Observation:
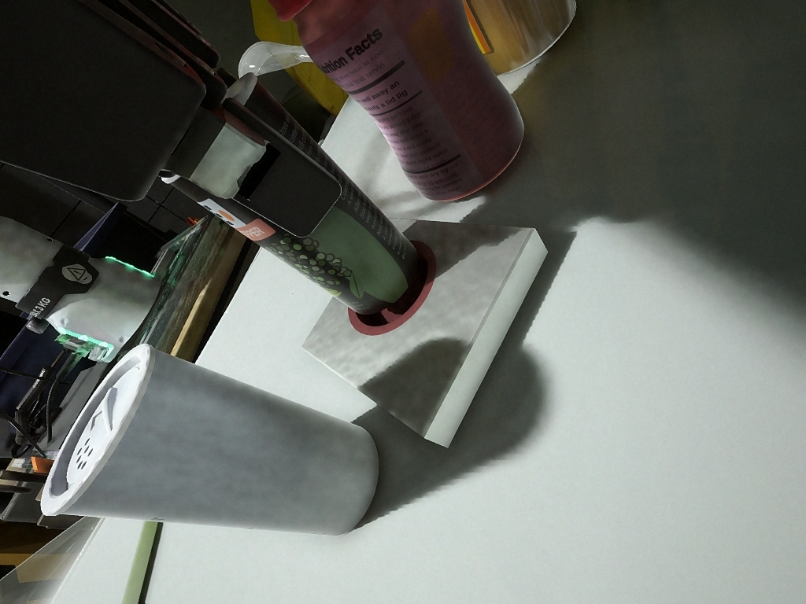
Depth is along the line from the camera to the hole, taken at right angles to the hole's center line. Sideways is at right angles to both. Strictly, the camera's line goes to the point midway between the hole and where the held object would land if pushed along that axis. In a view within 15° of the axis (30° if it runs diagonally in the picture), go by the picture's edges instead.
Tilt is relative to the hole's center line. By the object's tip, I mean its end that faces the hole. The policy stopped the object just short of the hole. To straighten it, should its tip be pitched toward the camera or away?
Its tip should be pitched toward the camera.
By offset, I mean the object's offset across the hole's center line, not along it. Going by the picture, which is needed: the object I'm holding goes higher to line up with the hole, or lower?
lower
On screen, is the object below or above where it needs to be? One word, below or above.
above
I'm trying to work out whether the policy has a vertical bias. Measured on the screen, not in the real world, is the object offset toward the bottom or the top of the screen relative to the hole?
Top
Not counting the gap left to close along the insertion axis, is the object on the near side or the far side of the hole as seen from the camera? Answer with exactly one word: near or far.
far
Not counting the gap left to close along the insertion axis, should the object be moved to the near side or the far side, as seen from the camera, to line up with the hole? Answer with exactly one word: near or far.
near
